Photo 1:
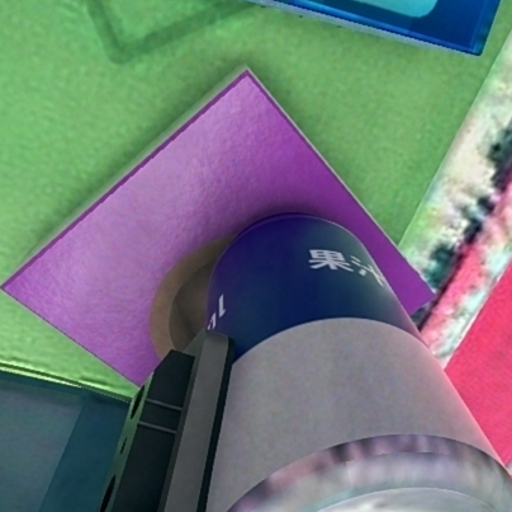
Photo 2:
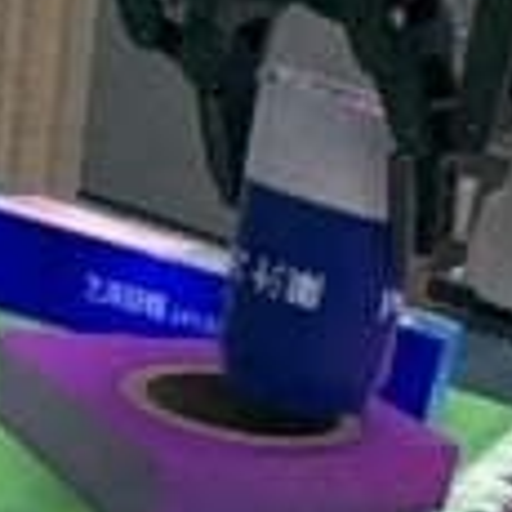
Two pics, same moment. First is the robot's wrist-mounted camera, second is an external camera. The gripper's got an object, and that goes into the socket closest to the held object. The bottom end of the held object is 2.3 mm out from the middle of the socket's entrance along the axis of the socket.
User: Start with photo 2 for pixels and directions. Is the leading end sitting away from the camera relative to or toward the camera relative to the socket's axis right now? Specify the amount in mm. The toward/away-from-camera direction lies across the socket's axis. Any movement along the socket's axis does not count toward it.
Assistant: Away, 18.3 mm

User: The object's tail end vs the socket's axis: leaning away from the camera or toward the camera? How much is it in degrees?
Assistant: 0°

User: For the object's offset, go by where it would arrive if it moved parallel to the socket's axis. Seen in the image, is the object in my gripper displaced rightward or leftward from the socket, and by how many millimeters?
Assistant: Rightward, 14.9 mm

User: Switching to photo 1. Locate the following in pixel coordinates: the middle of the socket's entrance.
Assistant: (251, 322)

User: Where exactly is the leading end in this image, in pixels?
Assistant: (289, 276)

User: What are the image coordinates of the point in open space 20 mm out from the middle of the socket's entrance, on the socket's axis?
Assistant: (255, 358)

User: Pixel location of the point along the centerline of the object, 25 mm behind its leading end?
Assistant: (300, 318)

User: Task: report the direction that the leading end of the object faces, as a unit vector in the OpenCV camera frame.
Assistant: [-0.17, -0.36, 0.92]

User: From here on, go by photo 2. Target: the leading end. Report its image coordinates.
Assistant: (298, 390)

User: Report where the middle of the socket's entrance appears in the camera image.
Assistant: (247, 403)

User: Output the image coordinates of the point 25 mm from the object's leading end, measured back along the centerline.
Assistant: (312, 321)

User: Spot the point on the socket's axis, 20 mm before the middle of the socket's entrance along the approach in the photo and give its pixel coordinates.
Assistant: (257, 344)

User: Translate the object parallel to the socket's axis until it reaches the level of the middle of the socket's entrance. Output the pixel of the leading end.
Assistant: (297, 396)

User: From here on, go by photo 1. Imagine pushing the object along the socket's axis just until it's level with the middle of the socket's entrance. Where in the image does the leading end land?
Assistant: (288, 273)
